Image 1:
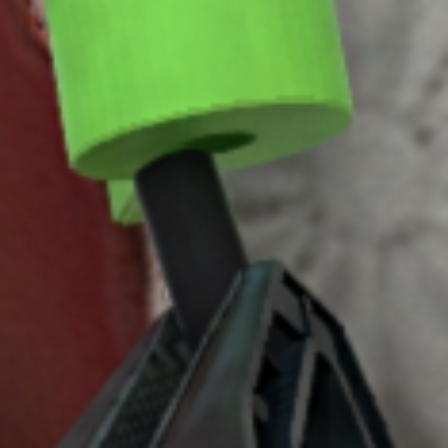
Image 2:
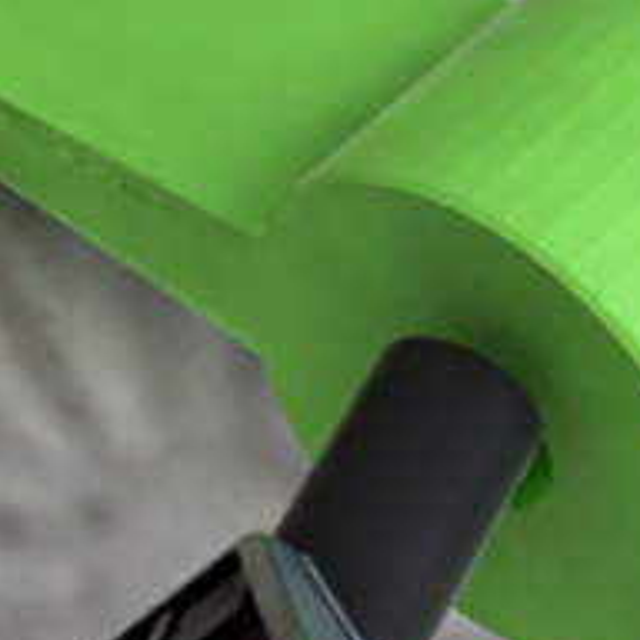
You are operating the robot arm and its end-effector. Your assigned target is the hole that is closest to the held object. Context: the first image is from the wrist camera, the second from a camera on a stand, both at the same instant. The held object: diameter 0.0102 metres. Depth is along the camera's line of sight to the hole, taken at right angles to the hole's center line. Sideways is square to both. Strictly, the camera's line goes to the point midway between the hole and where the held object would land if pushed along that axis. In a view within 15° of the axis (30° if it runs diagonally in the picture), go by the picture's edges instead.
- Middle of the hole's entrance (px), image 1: (212, 145)
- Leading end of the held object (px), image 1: (173, 170)
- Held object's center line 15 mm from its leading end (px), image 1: (210, 282)
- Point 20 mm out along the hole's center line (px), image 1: (240, 307)
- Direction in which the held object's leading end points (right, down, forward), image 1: [-0.28, -0.89, 0.35]
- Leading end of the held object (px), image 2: (457, 400)
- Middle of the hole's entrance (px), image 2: (475, 432)
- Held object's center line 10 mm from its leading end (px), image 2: (382, 534)
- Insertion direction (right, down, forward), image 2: [0.69, -0.53, 0.49]
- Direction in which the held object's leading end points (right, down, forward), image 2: [0.47, -0.68, 0.56]
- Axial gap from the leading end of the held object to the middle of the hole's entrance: 0.28 cm
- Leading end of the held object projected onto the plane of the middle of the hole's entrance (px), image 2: (488, 372)
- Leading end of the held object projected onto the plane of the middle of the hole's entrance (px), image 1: (169, 148)
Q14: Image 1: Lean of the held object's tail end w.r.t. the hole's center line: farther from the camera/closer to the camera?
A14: Closer
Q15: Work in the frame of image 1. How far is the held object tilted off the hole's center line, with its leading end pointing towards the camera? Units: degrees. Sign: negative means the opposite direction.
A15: -13
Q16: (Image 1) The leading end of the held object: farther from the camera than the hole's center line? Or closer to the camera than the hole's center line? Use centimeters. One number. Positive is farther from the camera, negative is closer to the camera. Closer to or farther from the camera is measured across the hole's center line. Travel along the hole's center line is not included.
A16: -0.24
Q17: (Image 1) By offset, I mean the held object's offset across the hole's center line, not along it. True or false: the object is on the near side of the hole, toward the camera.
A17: True
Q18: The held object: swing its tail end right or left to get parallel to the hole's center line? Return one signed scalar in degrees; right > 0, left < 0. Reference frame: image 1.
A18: -8
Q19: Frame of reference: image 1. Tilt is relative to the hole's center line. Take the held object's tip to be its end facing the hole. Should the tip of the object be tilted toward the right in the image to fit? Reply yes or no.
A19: yes
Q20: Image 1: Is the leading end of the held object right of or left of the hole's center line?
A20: Left
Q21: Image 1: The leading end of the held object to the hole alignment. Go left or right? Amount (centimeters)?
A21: Right, 0.51 cm
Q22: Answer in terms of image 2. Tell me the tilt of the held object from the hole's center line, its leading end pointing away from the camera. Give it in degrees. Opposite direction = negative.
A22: +3
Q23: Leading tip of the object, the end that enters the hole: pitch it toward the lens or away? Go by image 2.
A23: Toward the lens
